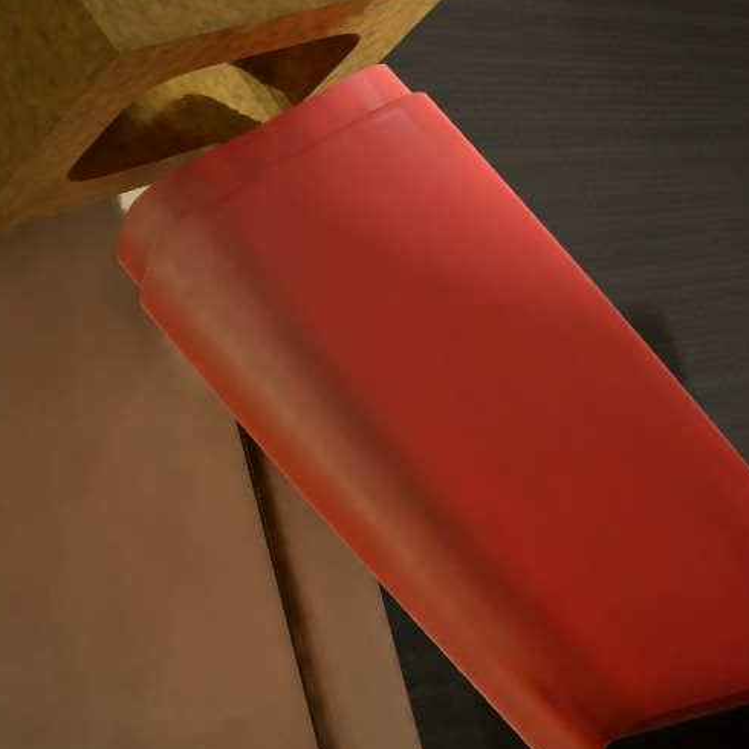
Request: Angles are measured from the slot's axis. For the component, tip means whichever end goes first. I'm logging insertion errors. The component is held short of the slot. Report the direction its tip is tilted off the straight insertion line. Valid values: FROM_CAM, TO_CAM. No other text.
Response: FROM_CAM
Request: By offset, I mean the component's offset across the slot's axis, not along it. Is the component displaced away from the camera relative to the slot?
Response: Yes
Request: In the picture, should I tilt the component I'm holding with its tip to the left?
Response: No
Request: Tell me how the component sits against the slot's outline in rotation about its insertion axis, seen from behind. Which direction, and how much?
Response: Counterclockwise, 24.7 degrees
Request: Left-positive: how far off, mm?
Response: 0.7 mm
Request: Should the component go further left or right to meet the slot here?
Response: right
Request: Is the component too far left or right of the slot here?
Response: left
